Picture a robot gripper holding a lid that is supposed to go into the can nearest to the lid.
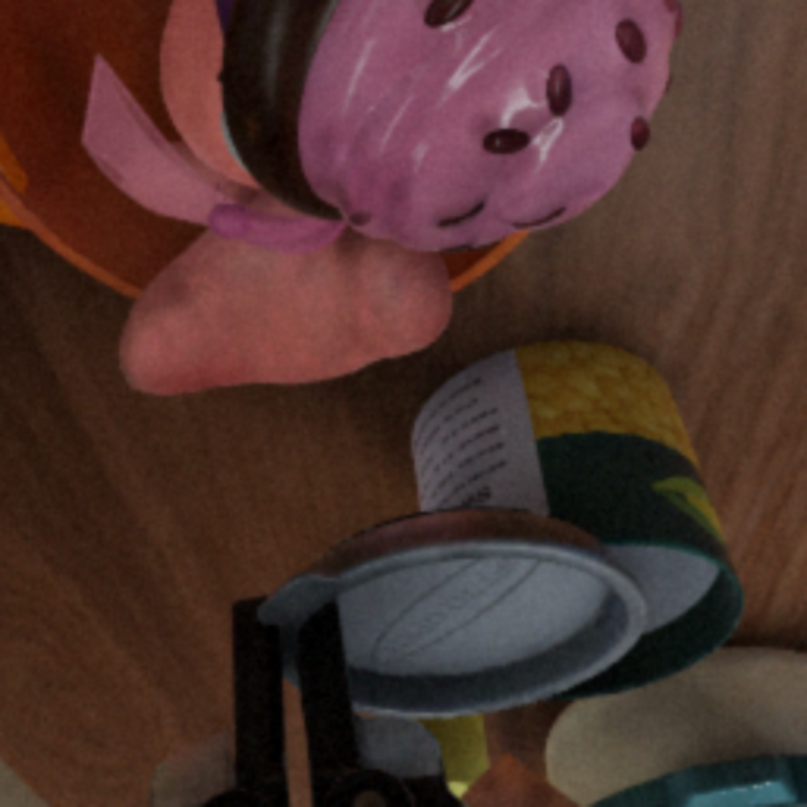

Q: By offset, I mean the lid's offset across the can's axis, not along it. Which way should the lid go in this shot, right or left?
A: It should go right.
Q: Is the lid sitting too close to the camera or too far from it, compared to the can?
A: Too close
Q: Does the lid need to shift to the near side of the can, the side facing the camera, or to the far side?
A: far
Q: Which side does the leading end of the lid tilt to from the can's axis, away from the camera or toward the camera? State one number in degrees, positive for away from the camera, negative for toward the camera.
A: -2
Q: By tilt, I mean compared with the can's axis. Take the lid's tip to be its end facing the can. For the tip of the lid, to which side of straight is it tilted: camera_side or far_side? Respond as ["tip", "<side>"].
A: ["tip", "camera_side"]
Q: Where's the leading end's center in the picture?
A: (453, 598)
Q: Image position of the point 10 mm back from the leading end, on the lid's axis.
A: (460, 648)
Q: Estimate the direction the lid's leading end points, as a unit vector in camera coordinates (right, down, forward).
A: [-0.08, -0.76, 0.64]
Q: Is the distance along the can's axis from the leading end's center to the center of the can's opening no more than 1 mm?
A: No
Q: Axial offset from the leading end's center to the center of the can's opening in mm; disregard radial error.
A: 4.7 mm
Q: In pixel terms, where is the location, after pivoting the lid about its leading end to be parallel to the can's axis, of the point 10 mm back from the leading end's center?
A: (459, 647)
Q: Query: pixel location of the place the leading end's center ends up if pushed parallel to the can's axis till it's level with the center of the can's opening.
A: (451, 576)
